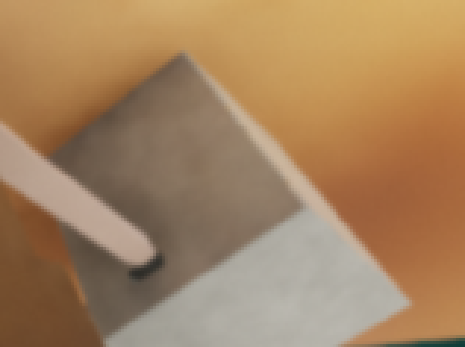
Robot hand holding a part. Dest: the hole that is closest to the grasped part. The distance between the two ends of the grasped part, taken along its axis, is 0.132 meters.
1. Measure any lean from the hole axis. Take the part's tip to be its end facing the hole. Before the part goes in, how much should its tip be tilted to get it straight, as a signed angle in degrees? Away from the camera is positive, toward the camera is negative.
+3°
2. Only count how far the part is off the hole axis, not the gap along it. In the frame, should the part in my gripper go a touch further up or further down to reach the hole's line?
down
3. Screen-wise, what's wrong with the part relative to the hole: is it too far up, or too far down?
It's too far up on the screen.
